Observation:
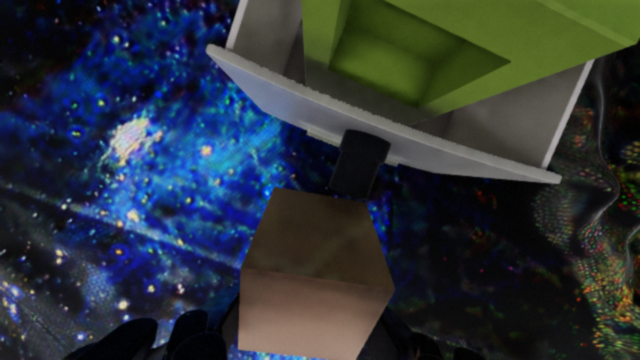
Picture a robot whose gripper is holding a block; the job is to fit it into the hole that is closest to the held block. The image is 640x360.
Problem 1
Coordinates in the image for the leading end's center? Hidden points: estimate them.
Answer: [321, 225]

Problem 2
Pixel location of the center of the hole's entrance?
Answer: [392, 66]

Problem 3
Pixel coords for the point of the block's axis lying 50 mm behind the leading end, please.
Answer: [304, 289]

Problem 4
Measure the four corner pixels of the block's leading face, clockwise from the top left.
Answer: [274, 186], [366, 202], [396, 289], [240, 267]

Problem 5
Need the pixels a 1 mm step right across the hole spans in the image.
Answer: 2.1

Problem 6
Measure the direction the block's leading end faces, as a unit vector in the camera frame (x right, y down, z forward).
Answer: [0.20, -0.87, -0.45]

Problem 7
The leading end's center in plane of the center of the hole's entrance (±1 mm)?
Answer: no

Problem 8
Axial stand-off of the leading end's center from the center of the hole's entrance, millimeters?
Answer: 83.0 mm

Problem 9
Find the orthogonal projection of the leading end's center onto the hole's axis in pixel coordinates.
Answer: [327, 227]

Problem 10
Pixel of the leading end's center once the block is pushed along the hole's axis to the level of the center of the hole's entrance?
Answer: [386, 63]

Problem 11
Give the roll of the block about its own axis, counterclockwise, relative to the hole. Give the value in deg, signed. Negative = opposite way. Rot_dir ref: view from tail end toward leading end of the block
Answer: -3

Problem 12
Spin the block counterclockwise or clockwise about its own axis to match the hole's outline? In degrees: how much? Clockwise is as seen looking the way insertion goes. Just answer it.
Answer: counterclockwise, 3°

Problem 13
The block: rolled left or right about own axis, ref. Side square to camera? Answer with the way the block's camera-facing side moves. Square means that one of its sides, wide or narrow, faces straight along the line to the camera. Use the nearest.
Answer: right

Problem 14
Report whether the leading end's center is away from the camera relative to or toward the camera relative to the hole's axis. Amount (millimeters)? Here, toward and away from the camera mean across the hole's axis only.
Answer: toward, 0.7 mm

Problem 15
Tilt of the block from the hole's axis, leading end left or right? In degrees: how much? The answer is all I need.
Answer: left, 6°

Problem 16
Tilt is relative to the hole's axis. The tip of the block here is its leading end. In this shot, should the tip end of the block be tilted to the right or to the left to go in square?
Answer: It should be tilted to the right.

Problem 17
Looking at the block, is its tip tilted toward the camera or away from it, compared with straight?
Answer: toward

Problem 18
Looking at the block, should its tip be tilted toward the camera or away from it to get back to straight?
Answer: away
